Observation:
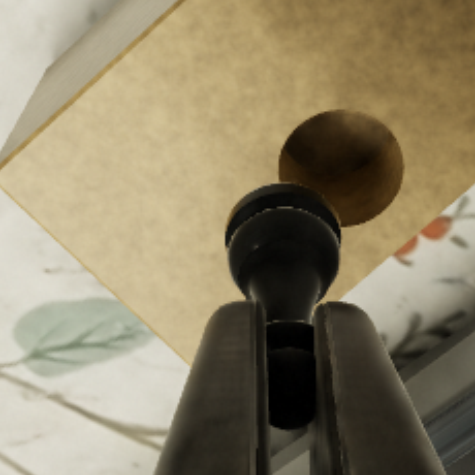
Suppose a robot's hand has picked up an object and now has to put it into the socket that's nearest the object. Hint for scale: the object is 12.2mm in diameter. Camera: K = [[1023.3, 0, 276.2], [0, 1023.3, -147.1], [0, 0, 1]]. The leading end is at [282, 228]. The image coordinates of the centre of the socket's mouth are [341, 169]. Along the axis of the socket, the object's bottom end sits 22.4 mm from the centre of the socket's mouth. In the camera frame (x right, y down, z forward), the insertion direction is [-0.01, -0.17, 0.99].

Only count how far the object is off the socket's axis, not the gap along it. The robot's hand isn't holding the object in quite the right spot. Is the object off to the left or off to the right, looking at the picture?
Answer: It's off to the left.

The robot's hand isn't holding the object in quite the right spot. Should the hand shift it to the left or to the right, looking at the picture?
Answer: It should shift it to the right.

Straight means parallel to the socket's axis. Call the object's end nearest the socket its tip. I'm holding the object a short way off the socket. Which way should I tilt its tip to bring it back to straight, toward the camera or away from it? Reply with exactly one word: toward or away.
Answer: away

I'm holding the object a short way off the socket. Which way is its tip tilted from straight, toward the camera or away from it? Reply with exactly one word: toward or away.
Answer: toward

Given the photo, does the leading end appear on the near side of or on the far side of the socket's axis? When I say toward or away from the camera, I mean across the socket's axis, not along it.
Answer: near side

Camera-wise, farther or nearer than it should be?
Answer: Nearer

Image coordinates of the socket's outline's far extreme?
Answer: [346, 227]

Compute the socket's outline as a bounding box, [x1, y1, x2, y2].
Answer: [277, 109, 404, 227]

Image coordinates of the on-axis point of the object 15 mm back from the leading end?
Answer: [286, 337]

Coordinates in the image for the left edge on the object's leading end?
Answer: [225, 233]

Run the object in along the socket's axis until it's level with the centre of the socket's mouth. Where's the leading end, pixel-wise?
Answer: [279, 135]

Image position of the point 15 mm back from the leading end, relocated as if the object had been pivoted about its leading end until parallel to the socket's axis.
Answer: [285, 313]
